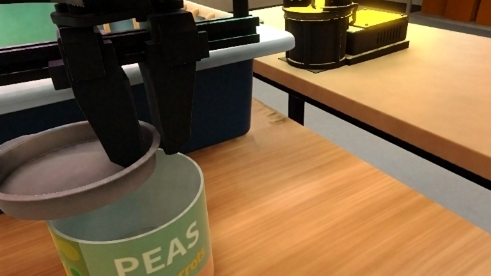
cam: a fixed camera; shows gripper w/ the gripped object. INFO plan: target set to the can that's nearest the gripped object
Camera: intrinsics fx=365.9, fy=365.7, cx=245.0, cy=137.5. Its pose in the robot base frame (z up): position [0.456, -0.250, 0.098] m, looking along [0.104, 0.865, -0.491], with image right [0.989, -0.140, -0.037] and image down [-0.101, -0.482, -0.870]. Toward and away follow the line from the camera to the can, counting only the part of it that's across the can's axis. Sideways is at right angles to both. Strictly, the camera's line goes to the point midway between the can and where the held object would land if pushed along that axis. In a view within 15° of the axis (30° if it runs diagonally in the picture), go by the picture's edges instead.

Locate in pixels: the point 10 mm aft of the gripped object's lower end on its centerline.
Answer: (75, 151)
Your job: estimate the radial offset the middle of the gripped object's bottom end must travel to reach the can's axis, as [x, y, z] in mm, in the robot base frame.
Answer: [16.7, -2.4, 0.0]
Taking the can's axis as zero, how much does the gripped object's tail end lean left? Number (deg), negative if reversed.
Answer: 0.3
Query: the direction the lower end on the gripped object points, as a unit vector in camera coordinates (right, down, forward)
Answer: [0.08, 0.90, 0.43]
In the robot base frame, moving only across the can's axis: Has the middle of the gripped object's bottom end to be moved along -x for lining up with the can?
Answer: no
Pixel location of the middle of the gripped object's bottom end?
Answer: (82, 173)
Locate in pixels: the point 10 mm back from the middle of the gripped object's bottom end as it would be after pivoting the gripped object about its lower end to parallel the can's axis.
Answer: (75, 152)
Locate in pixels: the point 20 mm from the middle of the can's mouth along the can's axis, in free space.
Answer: (117, 145)
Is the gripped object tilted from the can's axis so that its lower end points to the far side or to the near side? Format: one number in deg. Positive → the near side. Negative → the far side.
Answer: 4.5
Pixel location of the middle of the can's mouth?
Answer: (127, 187)
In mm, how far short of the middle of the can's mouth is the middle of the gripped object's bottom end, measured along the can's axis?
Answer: 7.5 mm
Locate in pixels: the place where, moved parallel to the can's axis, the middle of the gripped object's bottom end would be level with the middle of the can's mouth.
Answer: (86, 188)
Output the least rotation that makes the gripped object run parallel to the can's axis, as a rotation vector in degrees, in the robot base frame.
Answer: [4, 2, 0]
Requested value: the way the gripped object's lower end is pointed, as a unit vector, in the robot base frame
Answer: [0.03, -0.07, -1.00]
